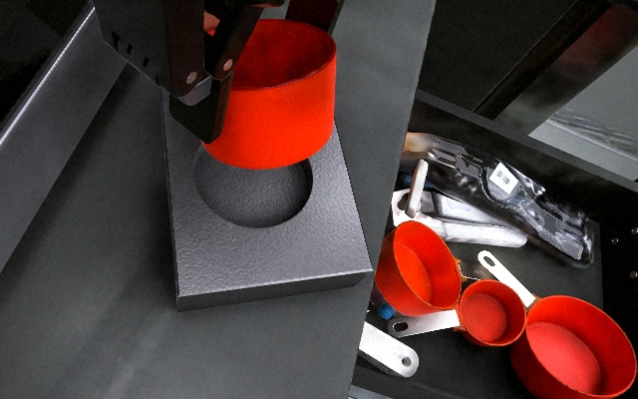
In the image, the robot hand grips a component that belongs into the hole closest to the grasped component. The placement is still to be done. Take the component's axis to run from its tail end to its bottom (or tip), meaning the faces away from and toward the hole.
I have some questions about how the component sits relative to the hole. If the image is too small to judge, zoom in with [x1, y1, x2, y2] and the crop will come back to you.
[120, 0, 450, 330]
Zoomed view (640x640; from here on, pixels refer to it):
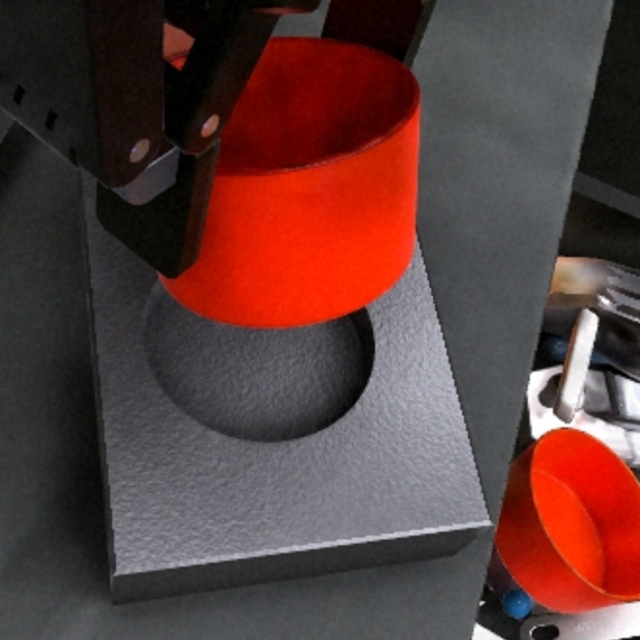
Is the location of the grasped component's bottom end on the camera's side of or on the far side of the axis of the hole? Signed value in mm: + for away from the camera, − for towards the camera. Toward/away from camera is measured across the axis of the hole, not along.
0.6
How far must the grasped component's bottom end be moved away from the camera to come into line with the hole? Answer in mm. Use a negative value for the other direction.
-0.6
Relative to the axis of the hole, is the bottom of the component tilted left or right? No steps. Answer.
right
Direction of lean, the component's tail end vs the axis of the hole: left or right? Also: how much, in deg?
left, 21°
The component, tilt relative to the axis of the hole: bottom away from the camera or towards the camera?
towards
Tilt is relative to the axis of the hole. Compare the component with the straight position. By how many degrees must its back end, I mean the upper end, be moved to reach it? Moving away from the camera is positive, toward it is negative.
-19°
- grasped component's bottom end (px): (287, 253)
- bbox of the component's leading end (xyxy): [160, 189, 412, 332]
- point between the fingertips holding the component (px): (253, 184)
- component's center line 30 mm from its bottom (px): (271, 137)
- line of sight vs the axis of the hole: 30°
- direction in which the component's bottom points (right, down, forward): [0.04, 0.74, 0.67]
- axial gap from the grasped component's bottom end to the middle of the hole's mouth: 39.0 mm
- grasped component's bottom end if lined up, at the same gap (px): (286, 255)
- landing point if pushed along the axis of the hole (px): (263, 332)
